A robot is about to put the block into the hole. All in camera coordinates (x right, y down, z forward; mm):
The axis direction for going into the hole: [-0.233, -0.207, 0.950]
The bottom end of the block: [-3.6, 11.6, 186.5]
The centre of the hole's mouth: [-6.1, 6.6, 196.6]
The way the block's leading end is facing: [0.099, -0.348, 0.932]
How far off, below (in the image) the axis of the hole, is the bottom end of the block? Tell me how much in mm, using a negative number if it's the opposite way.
2.7
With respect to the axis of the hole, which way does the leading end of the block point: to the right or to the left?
right
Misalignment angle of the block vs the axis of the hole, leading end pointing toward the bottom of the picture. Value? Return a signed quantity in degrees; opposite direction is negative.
-8
